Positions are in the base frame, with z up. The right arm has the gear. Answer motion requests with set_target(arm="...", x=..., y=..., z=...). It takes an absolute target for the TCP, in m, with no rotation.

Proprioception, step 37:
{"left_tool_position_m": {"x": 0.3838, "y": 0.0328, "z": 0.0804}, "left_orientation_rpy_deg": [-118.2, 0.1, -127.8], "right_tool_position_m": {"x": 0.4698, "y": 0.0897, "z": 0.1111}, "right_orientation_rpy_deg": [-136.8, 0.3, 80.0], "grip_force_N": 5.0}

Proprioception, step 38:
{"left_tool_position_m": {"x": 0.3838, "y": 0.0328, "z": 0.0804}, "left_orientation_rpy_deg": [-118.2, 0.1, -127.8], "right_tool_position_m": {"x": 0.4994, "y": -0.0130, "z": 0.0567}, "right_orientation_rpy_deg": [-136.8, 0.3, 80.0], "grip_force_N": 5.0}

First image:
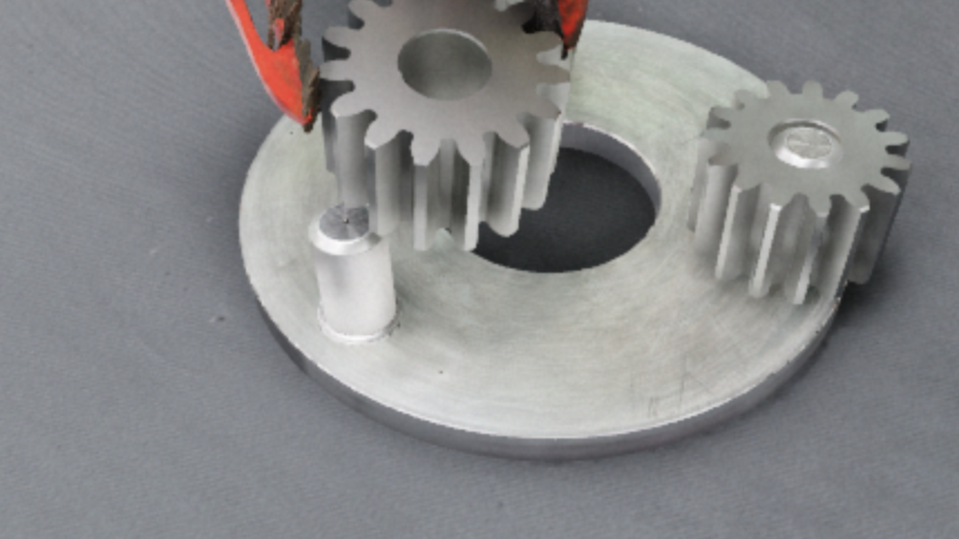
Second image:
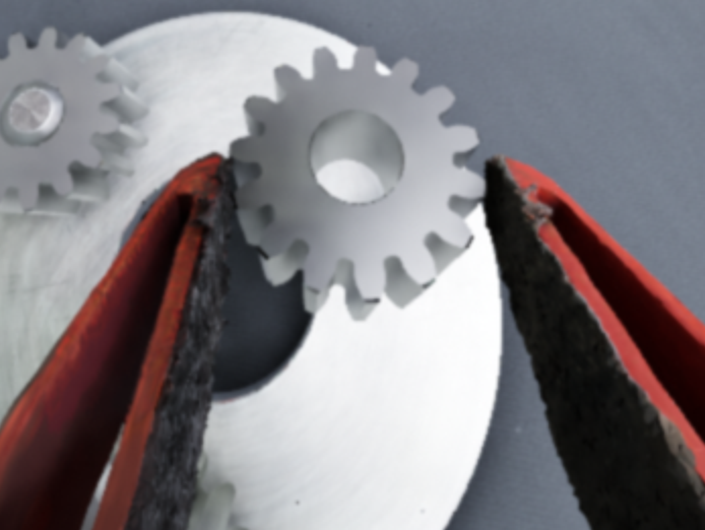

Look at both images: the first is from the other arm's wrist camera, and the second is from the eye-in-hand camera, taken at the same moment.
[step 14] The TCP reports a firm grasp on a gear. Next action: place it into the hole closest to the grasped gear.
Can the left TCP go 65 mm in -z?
set_target(arm="left", x=0.3838, y=0.0328, z=0.0154)
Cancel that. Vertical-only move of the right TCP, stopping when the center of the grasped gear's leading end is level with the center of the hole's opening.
set_target(arm="right", x=0.4994, y=-0.0130, z=0.0246)
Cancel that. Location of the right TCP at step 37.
{"x": 0.4698, "y": 0.0897, "z": 0.1111}
